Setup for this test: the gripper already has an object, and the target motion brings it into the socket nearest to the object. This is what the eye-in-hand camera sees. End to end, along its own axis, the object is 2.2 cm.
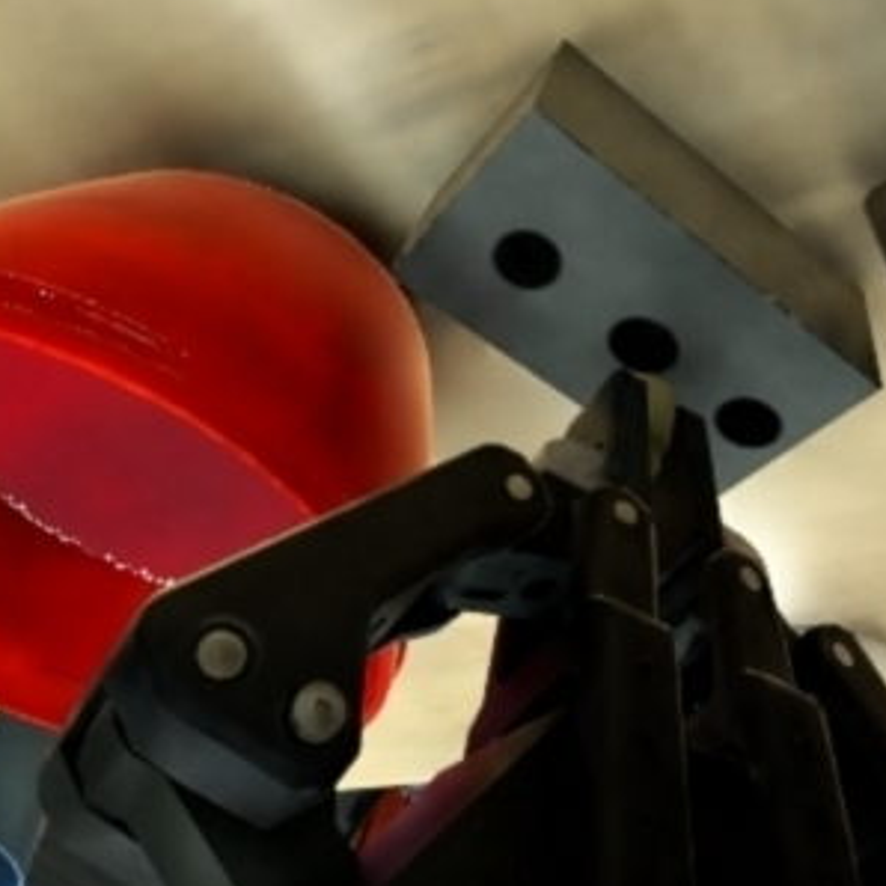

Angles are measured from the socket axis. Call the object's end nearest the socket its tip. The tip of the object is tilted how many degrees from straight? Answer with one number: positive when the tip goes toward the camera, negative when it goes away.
+8.2°
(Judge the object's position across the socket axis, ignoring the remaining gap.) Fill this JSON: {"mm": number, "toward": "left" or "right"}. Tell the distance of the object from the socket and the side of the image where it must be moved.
{"mm": 2.2, "toward": "left"}
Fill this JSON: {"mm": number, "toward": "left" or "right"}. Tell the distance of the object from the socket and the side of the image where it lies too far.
{"mm": 2.2, "toward": "right"}
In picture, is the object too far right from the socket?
Yes
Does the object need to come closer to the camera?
Yes.
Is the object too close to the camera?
No.
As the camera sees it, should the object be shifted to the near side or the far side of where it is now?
the near side
